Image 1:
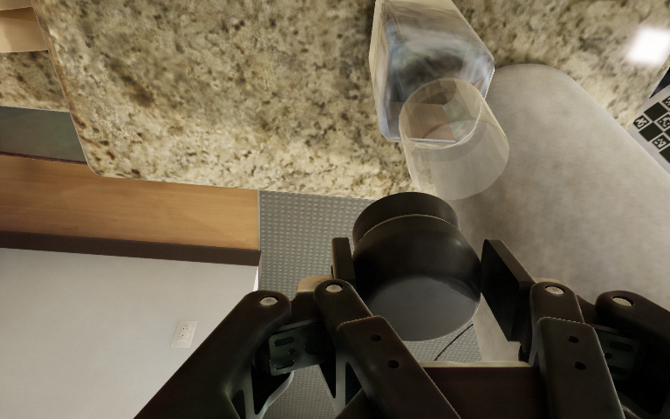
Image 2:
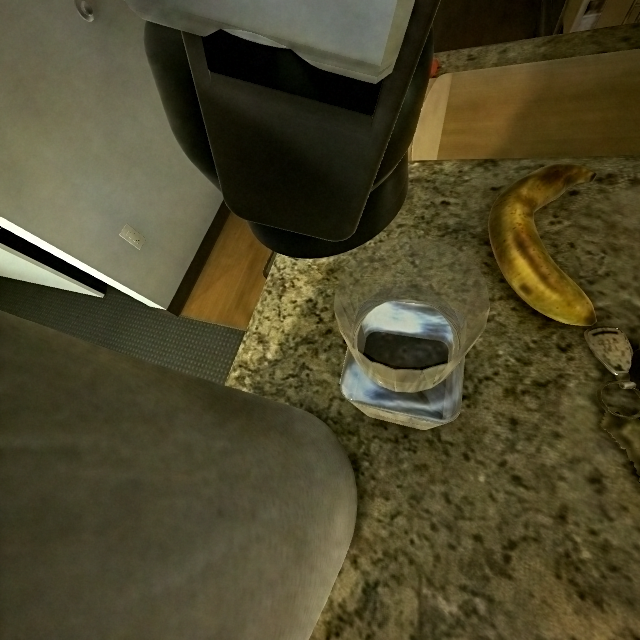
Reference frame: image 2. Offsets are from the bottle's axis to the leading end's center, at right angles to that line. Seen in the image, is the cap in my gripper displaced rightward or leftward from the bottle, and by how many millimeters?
Leftward, 19 mm
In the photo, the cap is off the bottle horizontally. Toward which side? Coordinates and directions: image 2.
The left side
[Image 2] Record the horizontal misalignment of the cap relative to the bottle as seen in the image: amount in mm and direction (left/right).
19 mm left
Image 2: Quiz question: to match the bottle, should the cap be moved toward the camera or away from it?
Toward it
